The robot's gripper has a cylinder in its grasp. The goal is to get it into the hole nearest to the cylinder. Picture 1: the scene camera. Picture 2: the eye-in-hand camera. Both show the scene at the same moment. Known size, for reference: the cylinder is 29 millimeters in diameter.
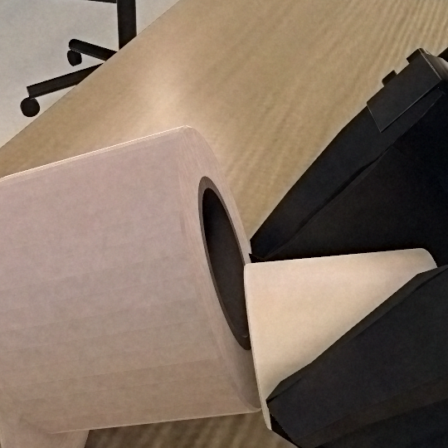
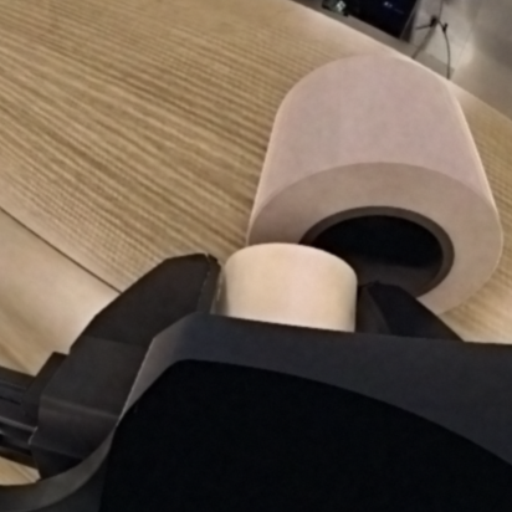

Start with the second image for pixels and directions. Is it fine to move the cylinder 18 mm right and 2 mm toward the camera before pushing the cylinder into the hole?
Not yet. Swing the cylinder's tail end 9° toward the camera, pivoting on its leading end. Then make that move, and push it straight in.
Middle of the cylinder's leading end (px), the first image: (256,344)
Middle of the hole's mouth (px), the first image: (227,260)
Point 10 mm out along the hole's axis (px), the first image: (278,250)
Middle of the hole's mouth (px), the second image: (375,263)
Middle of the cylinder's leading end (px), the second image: (290,276)
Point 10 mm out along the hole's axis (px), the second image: (375,302)
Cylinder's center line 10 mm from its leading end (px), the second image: (285,318)
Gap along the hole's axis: 3 mm
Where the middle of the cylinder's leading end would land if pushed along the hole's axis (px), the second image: (292,264)
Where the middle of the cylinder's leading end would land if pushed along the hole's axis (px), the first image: (238,346)
